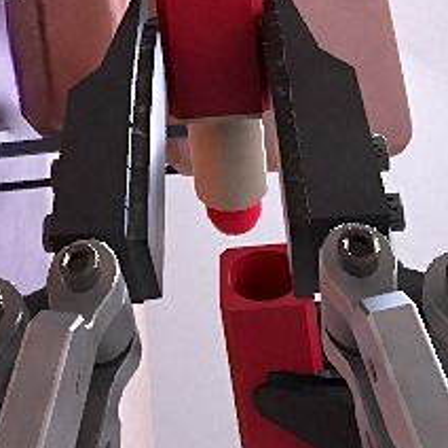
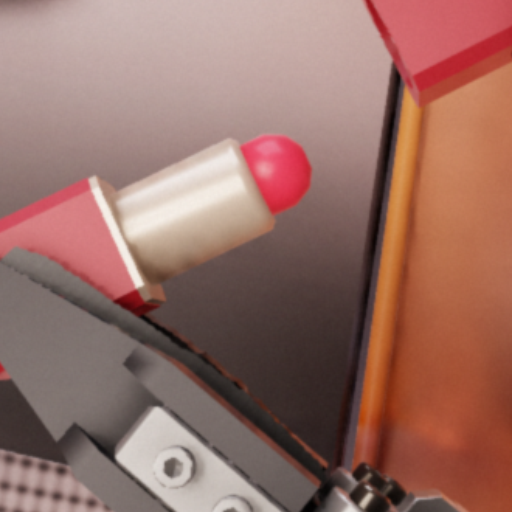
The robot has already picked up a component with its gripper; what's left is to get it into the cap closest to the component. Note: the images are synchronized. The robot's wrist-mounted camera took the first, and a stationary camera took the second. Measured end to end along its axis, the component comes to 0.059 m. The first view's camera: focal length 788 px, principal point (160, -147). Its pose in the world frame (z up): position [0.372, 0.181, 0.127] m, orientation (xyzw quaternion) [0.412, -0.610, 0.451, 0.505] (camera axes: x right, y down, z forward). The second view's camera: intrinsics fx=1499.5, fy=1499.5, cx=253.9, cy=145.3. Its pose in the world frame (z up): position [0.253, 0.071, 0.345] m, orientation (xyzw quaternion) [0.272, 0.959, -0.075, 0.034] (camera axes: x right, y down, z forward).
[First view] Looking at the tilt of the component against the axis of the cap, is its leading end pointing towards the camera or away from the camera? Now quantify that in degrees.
Towards, 0.8 degrees

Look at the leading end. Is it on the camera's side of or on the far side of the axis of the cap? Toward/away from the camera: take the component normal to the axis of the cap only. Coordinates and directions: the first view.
Camera's side

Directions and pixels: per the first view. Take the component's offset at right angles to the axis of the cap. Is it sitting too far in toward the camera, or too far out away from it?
Too far in toward the camera

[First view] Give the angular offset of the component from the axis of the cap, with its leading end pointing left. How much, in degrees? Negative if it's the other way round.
1.7
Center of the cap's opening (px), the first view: (264, 274)
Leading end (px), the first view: (236, 228)
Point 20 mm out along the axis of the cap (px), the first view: (252, 194)
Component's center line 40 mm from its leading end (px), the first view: (216, 49)
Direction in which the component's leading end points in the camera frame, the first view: [0.12, 0.98, 0.14]
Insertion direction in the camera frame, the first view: [0.15, 0.98, 0.16]
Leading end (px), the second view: (306, 156)
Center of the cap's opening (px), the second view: (387, 40)
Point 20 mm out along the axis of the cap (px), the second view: (269, 100)
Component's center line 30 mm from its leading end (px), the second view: (129, 241)
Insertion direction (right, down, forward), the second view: [0.89, -0.45, -0.04]
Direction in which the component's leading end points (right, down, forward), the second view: [0.90, -0.43, -0.01]
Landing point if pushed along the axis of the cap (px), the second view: (417, 101)
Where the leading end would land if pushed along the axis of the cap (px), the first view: (247, 307)

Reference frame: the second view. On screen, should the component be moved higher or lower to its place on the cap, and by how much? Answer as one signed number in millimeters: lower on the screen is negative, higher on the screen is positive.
+10.2 mm

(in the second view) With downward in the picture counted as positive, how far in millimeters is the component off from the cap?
+10.2 mm
